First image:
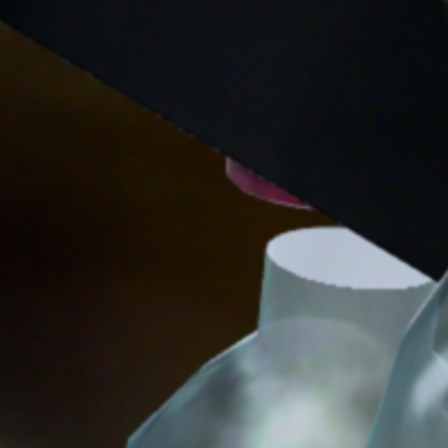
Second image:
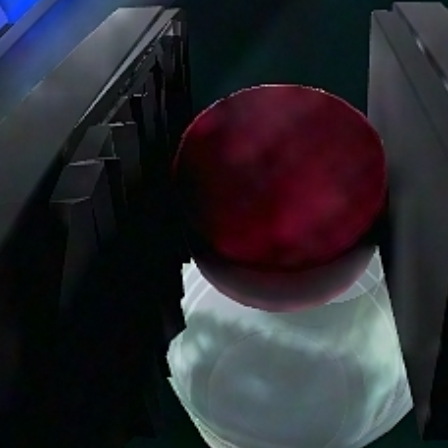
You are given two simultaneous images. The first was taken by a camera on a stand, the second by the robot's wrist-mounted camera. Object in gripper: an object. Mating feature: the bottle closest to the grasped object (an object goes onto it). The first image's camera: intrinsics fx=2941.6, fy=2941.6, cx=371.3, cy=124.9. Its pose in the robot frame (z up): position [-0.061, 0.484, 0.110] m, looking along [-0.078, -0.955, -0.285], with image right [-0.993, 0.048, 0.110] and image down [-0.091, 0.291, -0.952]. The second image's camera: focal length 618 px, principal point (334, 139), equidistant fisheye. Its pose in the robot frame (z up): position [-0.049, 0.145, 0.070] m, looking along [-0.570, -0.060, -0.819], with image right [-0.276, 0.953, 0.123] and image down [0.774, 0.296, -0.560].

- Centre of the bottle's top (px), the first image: (355, 257)
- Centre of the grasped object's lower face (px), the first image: (326, 187)
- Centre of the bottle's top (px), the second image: (320, 231)
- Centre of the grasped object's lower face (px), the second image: (282, 223)
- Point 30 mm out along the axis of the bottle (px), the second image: (351, 103)
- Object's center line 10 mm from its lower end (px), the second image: (280, 183)

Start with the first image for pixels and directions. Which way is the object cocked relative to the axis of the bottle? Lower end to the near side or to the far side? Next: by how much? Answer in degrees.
Near side, 4 degrees

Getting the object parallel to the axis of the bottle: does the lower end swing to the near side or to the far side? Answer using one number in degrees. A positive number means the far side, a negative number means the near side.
4
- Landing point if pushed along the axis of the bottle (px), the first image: (320, 241)
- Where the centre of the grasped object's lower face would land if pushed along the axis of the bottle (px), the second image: (279, 245)

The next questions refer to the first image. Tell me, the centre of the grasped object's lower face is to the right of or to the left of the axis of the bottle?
Left

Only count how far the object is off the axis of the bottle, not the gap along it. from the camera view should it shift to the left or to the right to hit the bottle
to the right

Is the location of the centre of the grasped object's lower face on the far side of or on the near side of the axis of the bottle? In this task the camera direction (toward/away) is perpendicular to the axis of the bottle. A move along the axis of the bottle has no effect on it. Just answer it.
Far side

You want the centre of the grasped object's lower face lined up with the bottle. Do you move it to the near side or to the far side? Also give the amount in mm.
Near side, 4.5 mm

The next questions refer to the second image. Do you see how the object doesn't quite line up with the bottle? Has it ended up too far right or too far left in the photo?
It's ended up too far left.
